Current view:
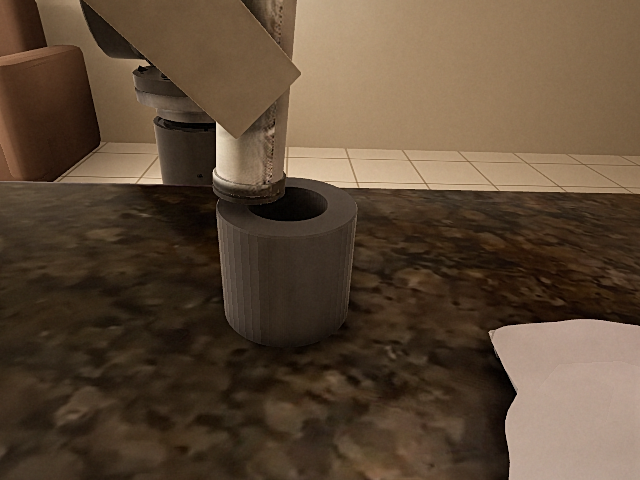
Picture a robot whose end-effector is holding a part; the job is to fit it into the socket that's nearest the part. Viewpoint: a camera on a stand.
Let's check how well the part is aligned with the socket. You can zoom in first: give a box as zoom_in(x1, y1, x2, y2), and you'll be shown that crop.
zoom_in(60, 0, 370, 310)
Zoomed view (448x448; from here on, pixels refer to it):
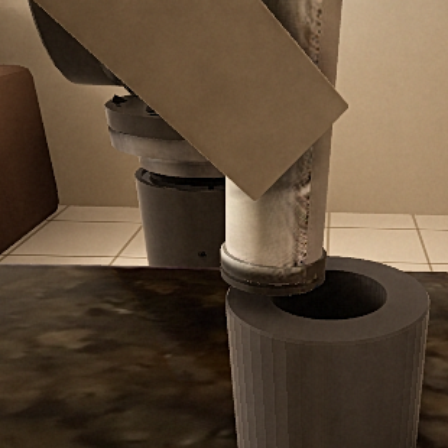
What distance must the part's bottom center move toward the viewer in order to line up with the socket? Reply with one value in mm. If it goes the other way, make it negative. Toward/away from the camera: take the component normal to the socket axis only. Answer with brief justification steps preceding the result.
Bottom at (273, 276), socket at (329, 292)
Gap along the axis ≈ 2.4 mm
Pushed straight in, it lands at (274, 287)
Its miss has a component of 5.7 px away from the viewer
Scale that way ≈ 2.13 px/mm
Offset = 5.7 / 2.13 = 2.7 mm
Answer: 2.7
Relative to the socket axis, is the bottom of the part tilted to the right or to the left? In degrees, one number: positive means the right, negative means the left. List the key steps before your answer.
Bottom at (273, 276)
30 mm back along its center line: (279, 115)
If it were straight, that would be at (267, 115)
The difference has a component of 12.6 px to the right
At about 5.87 px/mm, that's 12.6 / 5.87 = 2.1 mm
Its top leans asin(2.1 / 30) = 4° that way, so its bottom points to the left
Answer: -4
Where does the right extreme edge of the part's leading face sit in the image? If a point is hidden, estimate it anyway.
(325, 279)
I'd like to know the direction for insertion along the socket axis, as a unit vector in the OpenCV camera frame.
[-0.04, 0.87, 0.50]
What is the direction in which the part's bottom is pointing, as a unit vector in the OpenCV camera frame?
[-0.11, 0.87, 0.47]
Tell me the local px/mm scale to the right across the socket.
5.1
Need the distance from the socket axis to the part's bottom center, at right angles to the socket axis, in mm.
11.0
